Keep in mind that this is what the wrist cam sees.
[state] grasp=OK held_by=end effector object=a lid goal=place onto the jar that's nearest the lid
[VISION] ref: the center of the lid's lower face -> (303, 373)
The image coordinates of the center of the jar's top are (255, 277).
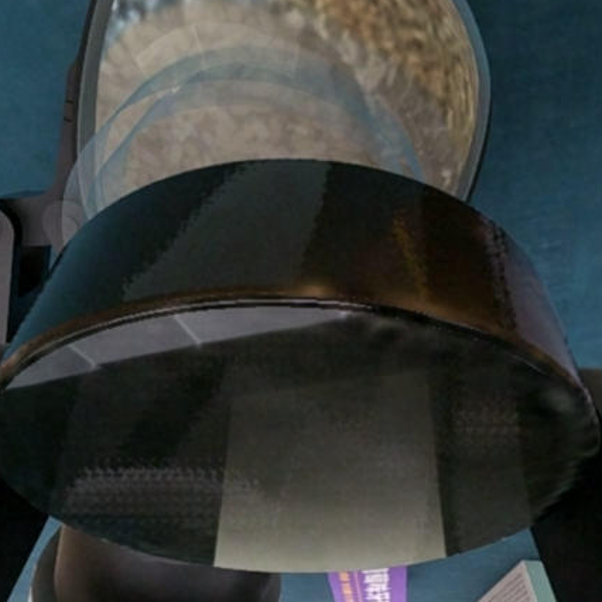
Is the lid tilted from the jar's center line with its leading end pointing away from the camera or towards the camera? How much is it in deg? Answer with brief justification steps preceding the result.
If it were straight, the lid would be seen about 48° from end-on
It's seen about 54° from end-on
Its rear end leans 54 - 48 = 6° away from the camera, so its leading end points towards the camera
So: Towards, 6°
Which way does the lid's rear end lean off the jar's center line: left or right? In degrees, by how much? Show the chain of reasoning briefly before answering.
Leading end at (303, 373)
10 mm back along its center line: (300, 438)
If it were straight, that would be at (300, 433)
The difference has a component of 1.6 px right
At about 8.06 px/mm, that's 1.6 / 8.06 = 0.2 mm
Its rear end leans asin(0.2 / 10) = 1° that way, so its leading end points left
So: Right, 1°
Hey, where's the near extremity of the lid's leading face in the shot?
(350, 158)
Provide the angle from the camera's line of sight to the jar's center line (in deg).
37°
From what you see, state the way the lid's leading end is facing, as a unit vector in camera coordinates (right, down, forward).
[0.00, -0.75, 0.66]
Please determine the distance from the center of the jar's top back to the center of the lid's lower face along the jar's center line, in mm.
19.6 mm
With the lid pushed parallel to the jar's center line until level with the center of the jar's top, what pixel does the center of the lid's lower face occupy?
(309, 286)
